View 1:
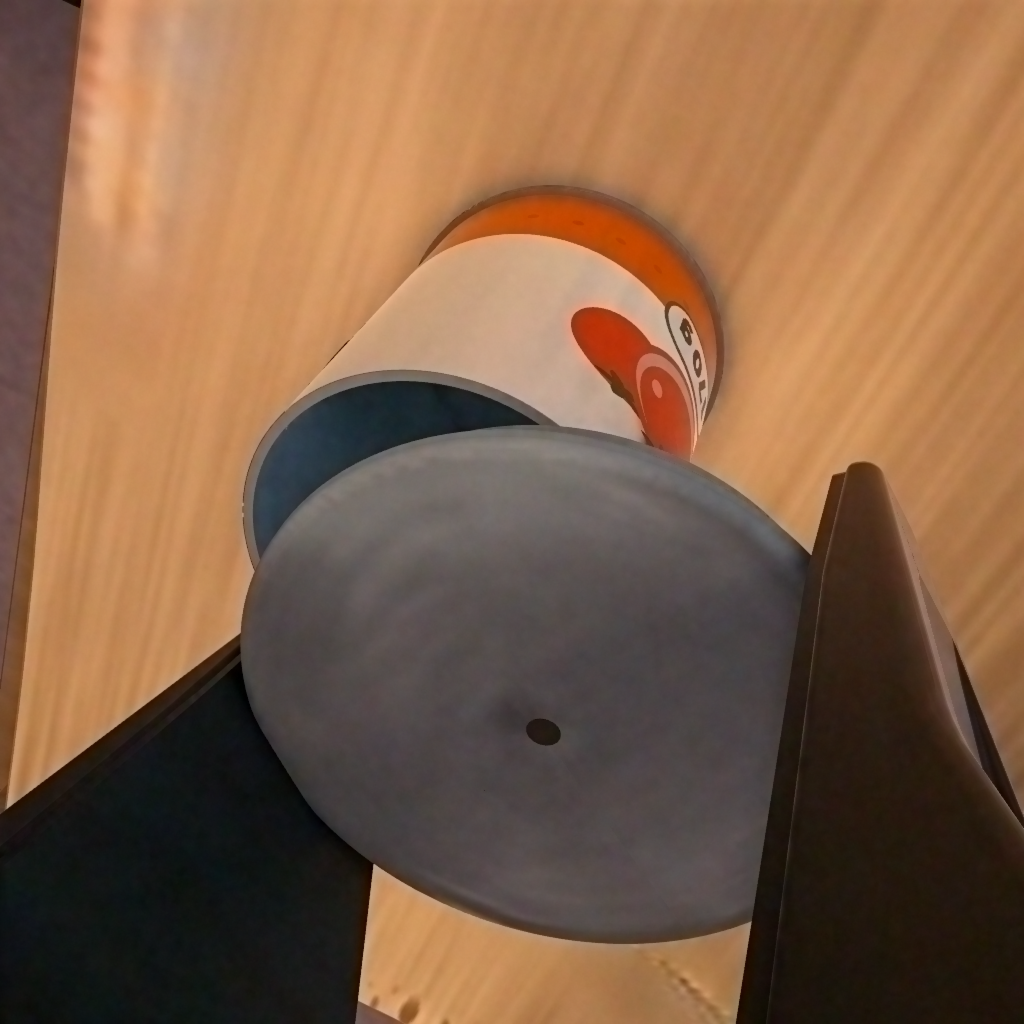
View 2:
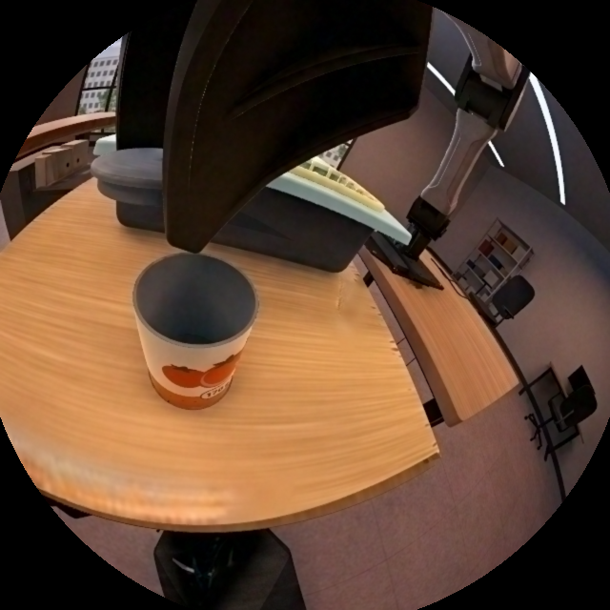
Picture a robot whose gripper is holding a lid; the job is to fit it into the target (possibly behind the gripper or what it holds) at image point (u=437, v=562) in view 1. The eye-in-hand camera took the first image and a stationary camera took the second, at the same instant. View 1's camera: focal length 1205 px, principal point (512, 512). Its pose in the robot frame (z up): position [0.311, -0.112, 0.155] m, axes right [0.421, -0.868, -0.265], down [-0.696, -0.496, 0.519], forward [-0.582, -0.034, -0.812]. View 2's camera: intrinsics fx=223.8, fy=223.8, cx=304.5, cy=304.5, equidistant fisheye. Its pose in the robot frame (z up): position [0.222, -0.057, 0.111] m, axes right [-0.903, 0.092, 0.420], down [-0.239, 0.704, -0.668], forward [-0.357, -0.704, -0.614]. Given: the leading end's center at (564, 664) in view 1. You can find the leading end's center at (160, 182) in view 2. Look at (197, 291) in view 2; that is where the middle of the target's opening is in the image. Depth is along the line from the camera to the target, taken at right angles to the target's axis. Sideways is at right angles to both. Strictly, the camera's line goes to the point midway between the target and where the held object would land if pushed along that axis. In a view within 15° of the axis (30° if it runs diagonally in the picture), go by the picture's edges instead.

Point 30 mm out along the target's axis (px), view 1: (325, 759)
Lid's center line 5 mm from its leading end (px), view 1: (550, 709)
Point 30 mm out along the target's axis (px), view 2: (213, 208)
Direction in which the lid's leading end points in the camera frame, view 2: [-0.42, 0.69, 0.59]
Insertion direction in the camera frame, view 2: [-0.42, 0.67, 0.61]
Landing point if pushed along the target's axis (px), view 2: (154, 256)
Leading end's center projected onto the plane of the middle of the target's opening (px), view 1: (635, 472)

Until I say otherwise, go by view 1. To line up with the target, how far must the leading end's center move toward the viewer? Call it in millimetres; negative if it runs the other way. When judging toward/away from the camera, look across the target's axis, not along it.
-20

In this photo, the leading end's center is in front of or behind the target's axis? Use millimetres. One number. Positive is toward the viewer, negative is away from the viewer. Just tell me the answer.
20

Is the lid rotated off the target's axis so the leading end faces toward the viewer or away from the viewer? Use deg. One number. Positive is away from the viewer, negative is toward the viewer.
0

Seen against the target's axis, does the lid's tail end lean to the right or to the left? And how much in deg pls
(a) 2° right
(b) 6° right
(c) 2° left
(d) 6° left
a

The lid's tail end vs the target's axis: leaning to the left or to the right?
Right
